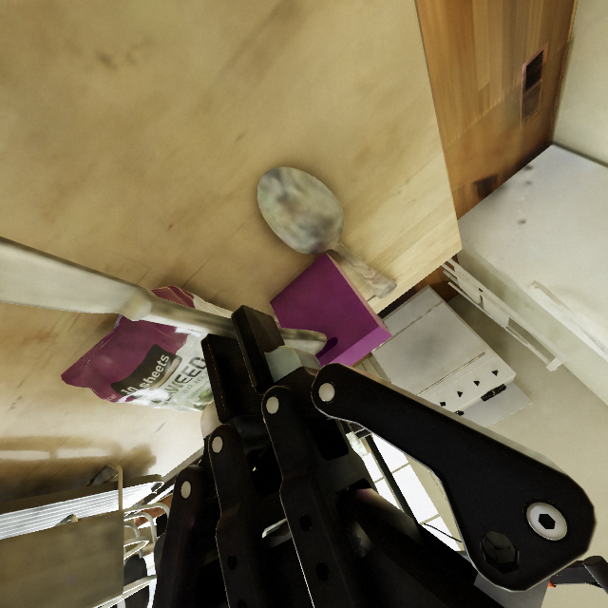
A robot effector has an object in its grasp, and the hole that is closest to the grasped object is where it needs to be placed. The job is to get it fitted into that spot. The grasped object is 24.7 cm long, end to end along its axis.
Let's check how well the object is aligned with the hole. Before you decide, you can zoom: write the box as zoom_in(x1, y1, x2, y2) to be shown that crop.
zoom_in(280, 300, 380, 400)
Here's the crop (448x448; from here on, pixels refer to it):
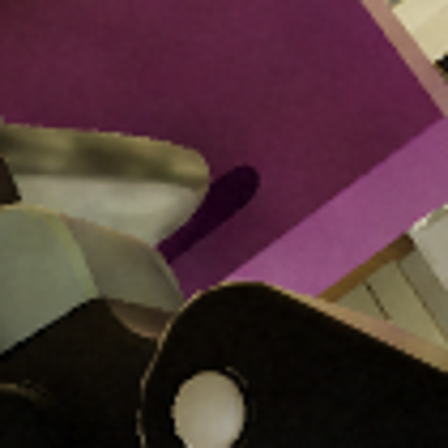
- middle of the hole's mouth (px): (188, 224)
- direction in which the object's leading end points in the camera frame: [0.53, 0.25, 0.81]
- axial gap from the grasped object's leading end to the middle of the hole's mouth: 1.4 mm
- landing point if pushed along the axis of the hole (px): (177, 222)
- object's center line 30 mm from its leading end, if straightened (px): (54, 178)

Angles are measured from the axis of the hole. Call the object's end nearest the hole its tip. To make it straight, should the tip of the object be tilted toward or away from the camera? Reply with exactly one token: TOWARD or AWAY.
TOWARD

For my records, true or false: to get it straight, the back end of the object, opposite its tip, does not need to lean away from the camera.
False

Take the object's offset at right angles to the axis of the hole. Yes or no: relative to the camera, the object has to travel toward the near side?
Yes
